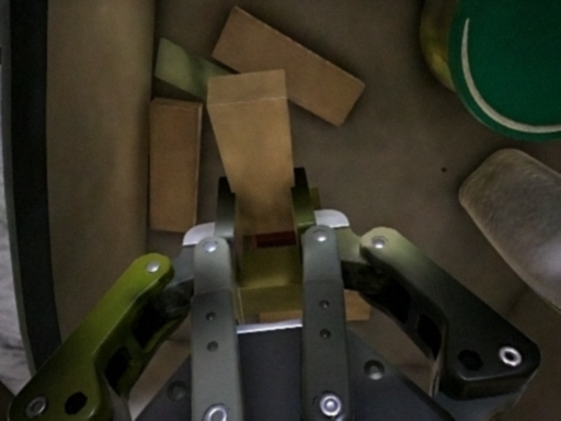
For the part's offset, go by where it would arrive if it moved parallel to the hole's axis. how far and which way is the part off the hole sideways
3.9 mm left
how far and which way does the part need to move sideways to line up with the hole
3.9 mm right
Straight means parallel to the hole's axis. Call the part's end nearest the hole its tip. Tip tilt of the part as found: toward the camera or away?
As found, the tip is tilted 7.0° toward the camera.
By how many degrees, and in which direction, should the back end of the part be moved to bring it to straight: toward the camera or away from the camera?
7.0°, toward the camera
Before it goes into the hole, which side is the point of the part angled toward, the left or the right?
It's angled toward the right.
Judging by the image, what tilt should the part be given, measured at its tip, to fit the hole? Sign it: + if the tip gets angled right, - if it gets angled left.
-1.7°
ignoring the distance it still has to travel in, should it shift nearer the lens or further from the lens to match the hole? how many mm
nearer the lens, 5.2 mm
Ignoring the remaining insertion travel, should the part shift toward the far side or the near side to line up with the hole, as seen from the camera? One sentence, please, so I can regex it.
It should shift toward the near side.
